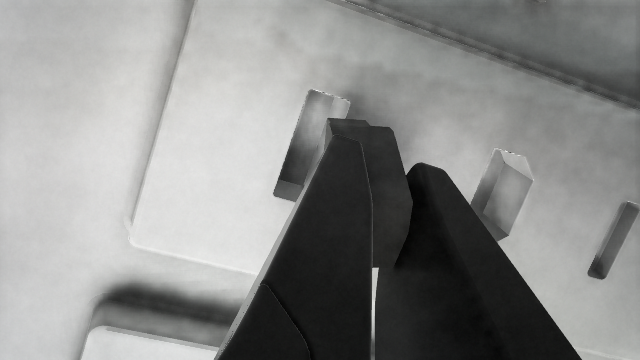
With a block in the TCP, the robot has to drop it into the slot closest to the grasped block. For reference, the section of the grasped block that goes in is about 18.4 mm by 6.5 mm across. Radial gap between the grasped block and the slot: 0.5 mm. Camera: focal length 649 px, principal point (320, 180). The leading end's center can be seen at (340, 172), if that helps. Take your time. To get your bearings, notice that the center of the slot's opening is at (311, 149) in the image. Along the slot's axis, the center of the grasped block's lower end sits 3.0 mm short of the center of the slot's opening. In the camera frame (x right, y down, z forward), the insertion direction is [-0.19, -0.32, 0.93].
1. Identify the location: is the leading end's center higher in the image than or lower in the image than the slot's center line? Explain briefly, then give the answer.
Leading end at (340, 172), slot at (311, 149)
Gap along the axis ≈ 3.0 mm
Pushed straight in, it lands at (337, 166)
Its miss has a component of 19.1 px down in the image
Scale that way ≈ 5.6 px/mm
Offset = 19.1 / 5.6 = 3.4 mm
So: lower

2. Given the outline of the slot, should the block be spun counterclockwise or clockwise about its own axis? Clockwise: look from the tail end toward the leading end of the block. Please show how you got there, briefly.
Across its leading end, its midline runs from (321, 171) to (359, 173)
Matched to the slot, that would run from (322, 166) to (358, 177)
So it's rolled about 14° counterclockwise
So: clockwise

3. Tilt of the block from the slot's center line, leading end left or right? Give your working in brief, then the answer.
Leading end at (340, 172)
20 mm back along its center line: (365, 217)
If it were straight, that would be at (371, 216)
The difference has a component of 6.0 px left
At about 6.97 px/mm, that's 6.0 / 6.97 = 0.9 mm
Its tail end leans asin(0.9 / 20) = 3° that way, so its leading end points right
So: right
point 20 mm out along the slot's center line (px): (336, 188)
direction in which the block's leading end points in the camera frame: [-0.14, -0.33, 0.93]
